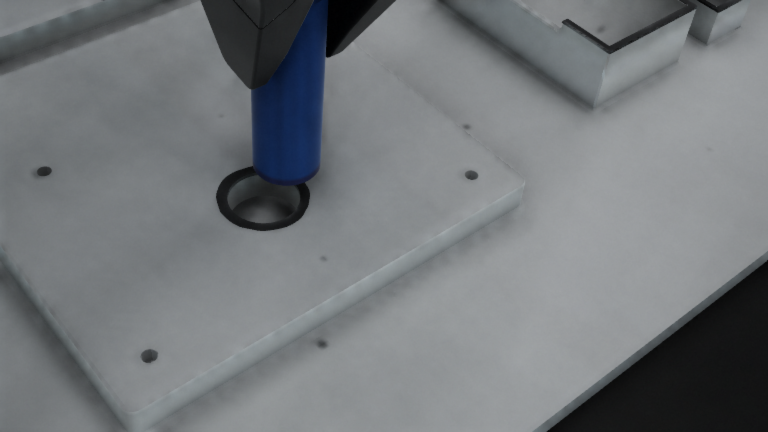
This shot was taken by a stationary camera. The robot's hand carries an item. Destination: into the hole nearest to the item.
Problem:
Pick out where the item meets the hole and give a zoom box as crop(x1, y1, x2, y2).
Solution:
crop(190, 40, 440, 290)
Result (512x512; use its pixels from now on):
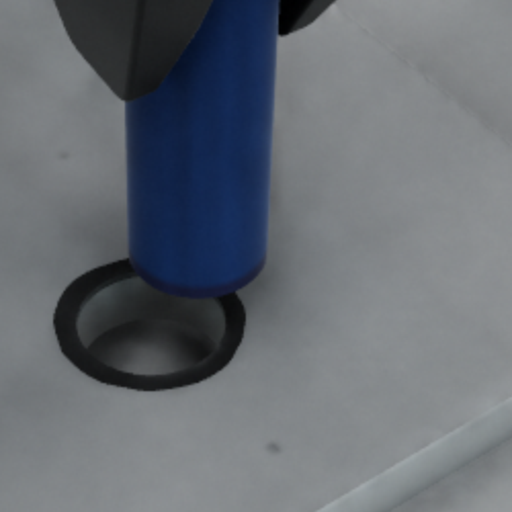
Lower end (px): (197, 252)
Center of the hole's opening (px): (151, 321)
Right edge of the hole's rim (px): (226, 320)
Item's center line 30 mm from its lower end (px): (199, 46)
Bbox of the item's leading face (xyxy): [127, 205, 267, 301]
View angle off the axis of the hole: 45°
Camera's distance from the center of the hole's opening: 23.5 cm
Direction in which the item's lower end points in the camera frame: [-0.08, 0.68, 0.72]
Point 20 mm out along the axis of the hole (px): (148, 190)
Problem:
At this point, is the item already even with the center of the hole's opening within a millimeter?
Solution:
No
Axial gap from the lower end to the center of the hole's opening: 5 mm
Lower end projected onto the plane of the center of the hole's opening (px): (197, 285)
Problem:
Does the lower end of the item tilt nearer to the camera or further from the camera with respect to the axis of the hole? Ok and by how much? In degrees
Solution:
Further, 1°
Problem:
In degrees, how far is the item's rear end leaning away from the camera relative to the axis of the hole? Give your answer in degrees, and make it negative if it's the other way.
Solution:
-1
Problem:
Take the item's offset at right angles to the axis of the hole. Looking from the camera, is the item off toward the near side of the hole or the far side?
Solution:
Far side
